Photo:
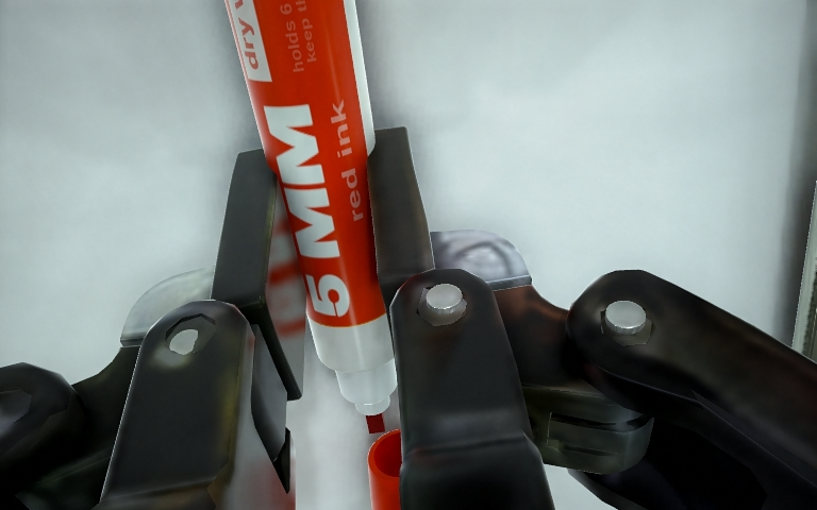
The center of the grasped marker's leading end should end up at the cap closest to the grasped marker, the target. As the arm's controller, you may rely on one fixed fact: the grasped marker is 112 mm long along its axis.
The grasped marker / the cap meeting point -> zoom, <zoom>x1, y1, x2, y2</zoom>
<zoom>290, 300, 500, 510</zoom>
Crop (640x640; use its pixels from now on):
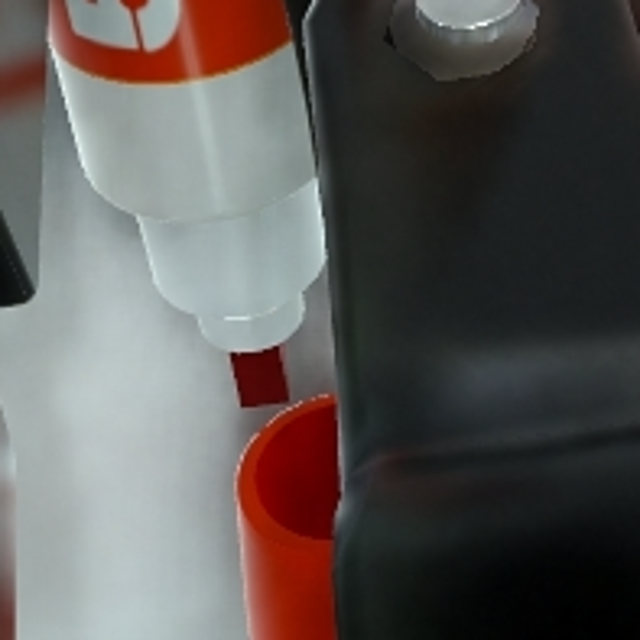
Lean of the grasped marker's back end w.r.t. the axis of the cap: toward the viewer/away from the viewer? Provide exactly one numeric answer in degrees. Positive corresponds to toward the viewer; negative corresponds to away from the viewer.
-1
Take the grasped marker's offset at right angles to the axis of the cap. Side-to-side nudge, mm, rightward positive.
4.1 mm
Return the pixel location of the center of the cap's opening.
[342, 469]
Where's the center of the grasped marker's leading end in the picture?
[265, 388]
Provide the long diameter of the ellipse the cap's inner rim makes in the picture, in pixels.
177 px
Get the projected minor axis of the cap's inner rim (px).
133 px
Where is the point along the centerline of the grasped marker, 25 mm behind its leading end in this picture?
[203, 86]
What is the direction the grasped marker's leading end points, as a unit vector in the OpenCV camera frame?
[0.12, 0.86, 0.50]
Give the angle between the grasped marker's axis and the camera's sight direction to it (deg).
46 degrees
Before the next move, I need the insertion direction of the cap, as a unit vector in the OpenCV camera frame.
[0.12, 0.85, 0.51]
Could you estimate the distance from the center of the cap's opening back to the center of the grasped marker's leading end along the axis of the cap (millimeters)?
8.6 mm
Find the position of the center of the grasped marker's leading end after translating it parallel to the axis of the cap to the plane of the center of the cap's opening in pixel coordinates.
[283, 479]
